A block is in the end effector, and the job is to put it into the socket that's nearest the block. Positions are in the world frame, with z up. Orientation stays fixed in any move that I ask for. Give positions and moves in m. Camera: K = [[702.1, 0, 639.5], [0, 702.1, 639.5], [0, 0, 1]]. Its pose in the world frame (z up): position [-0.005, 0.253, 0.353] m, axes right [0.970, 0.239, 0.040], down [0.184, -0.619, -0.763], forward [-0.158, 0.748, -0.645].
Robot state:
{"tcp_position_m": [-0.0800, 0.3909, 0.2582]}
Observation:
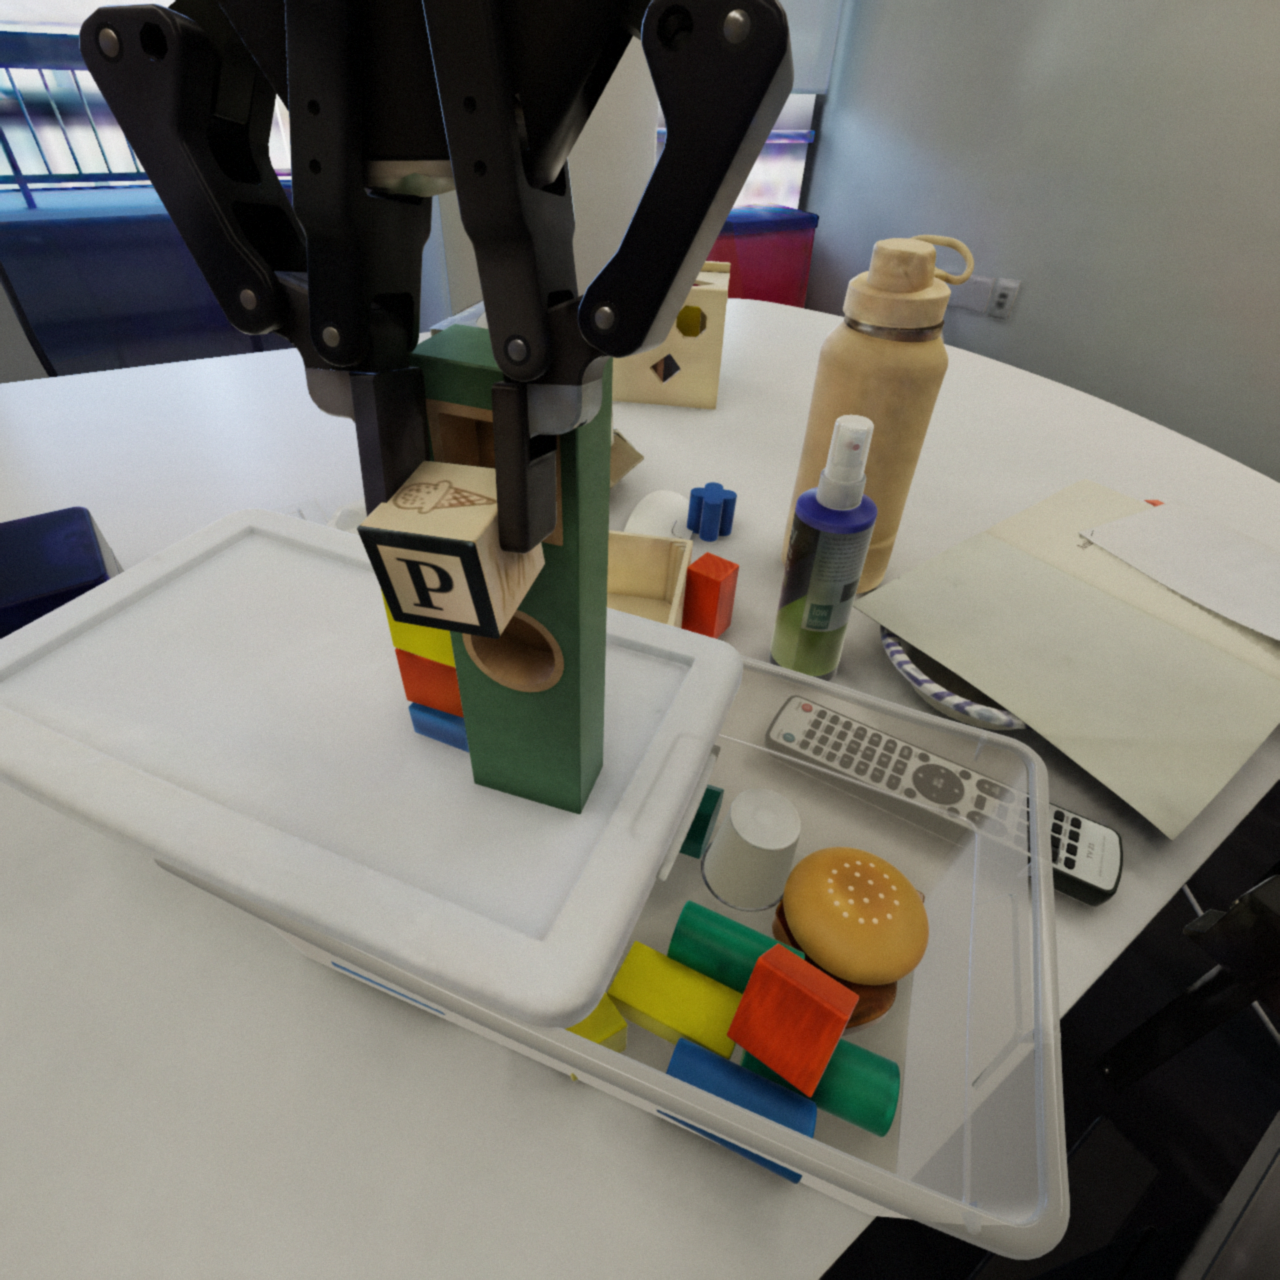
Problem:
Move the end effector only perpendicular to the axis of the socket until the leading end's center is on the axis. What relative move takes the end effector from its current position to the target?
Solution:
[-0.0032, 0.0002, 0.0039]

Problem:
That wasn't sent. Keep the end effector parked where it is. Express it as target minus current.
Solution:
[0.0000, 0.0000, 0.0000]
